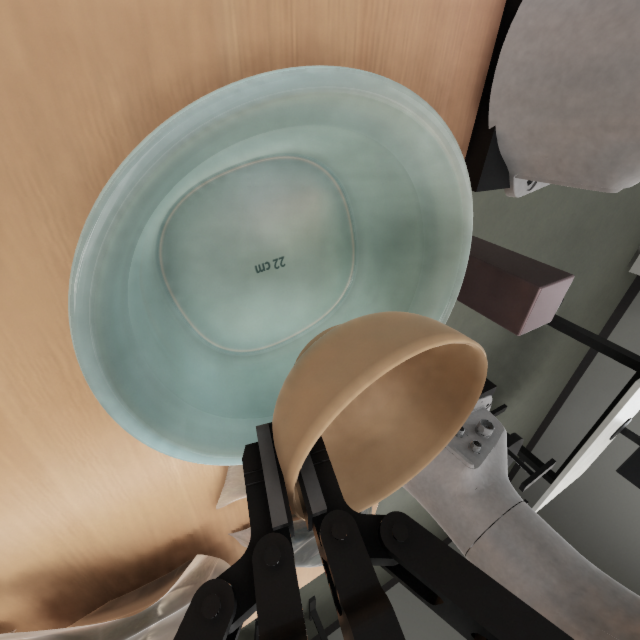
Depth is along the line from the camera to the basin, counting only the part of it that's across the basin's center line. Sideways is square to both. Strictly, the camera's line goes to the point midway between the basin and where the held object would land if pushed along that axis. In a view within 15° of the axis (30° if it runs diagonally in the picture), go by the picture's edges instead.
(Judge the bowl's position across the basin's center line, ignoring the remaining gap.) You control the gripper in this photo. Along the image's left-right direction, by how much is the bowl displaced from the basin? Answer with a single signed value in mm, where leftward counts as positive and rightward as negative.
+11.3 mm
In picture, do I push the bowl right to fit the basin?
Yes
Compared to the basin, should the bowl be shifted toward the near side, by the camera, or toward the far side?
Toward the near side, 7.9 mm.
